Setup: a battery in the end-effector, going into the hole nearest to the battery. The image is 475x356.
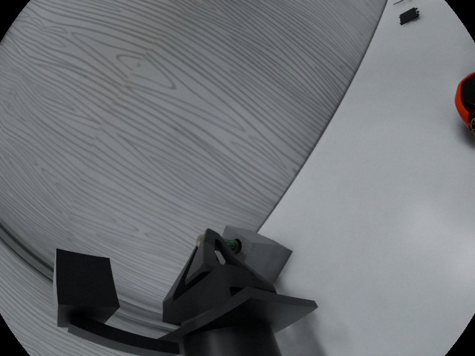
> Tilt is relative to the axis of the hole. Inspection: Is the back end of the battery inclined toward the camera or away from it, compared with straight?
The back end is inclined 9° toward the camera.

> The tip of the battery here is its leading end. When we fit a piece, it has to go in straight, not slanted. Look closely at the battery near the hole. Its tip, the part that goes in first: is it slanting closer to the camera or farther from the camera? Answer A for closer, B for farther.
B

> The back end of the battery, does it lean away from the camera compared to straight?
No
